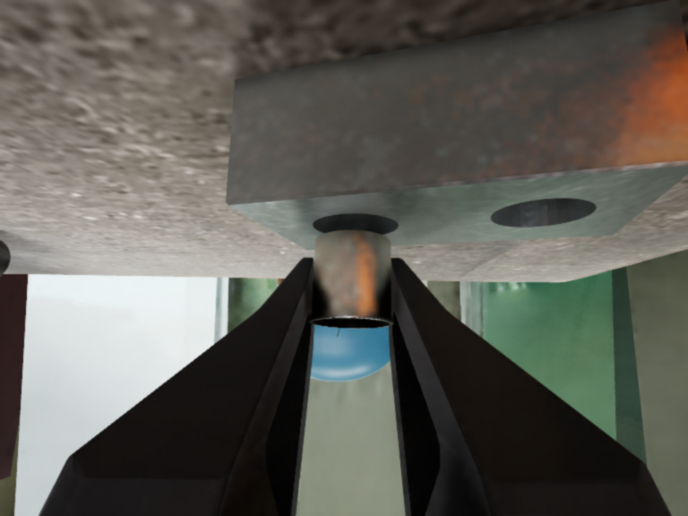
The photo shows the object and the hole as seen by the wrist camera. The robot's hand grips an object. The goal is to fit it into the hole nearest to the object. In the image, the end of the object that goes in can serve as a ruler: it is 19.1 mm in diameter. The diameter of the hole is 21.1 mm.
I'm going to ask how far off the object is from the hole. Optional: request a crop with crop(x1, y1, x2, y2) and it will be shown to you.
crop(270, 170, 470, 370)
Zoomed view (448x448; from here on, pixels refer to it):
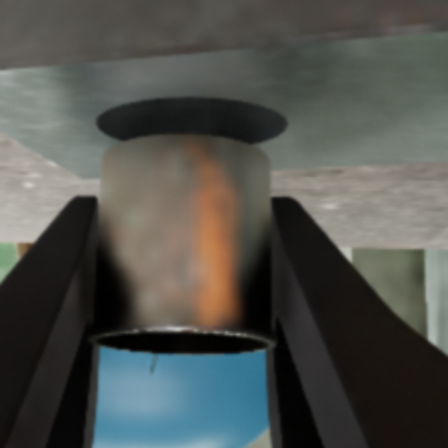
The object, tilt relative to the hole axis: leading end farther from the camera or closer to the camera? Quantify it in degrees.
Farther, 4°
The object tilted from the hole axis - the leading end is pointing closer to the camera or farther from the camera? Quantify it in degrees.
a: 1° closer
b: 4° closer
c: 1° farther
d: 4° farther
d
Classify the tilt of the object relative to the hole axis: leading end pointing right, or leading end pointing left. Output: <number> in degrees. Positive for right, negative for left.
0
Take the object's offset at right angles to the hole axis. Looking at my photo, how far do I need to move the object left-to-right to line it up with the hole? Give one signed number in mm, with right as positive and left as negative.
+0.6 mm
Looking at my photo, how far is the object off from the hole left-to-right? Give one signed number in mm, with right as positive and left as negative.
-0.6 mm
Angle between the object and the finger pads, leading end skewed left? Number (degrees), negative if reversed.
-1
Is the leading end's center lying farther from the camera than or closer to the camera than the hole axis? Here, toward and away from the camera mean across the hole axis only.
Farther
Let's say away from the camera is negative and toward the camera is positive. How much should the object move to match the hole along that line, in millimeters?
+3.1 mm
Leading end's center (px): x=185, y=161
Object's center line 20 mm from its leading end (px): x=182, y=340
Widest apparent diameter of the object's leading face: 169 px
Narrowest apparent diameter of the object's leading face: 52 px
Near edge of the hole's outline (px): x=192, y=97
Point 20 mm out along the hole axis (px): x=189, y=308
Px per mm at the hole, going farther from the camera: 2.5
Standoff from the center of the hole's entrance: 3.3 mm
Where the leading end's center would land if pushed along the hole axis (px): x=186, y=133
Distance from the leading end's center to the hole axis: 3.1 mm
